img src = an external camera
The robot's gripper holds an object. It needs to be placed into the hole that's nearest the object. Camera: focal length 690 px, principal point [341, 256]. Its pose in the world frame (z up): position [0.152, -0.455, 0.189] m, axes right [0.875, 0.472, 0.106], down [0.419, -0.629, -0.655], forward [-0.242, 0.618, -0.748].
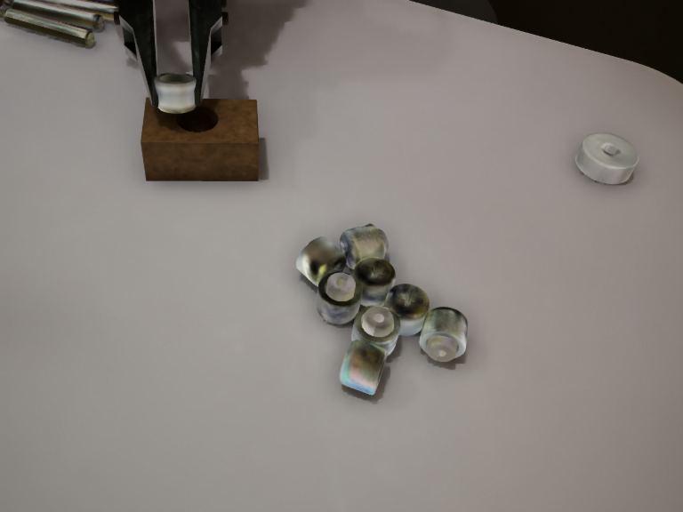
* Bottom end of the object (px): [177, 108]
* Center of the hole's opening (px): [197, 118]
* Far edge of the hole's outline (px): [196, 106]
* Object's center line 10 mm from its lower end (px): [175, 82]
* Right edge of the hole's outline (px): [218, 118]
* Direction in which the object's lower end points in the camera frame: [-0.05, 0.86, 0.50]
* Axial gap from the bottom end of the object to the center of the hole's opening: 6.2 mm
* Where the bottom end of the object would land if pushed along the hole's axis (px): [178, 122]
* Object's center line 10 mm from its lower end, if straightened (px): [175, 86]

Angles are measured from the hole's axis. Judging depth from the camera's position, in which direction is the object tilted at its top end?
Away from the camera's position

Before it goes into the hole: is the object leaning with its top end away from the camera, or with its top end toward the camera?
away

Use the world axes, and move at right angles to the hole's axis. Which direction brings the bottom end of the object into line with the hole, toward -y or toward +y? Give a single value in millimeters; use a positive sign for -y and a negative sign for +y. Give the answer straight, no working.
-5.8

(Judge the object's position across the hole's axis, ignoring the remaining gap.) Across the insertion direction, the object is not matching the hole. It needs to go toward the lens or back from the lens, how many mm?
Back from the lens, 1.7 mm.

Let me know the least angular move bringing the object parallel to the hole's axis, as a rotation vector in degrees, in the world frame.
[15, 11, 0]

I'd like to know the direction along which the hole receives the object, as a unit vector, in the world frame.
[0.00, 0.00, -1.00]
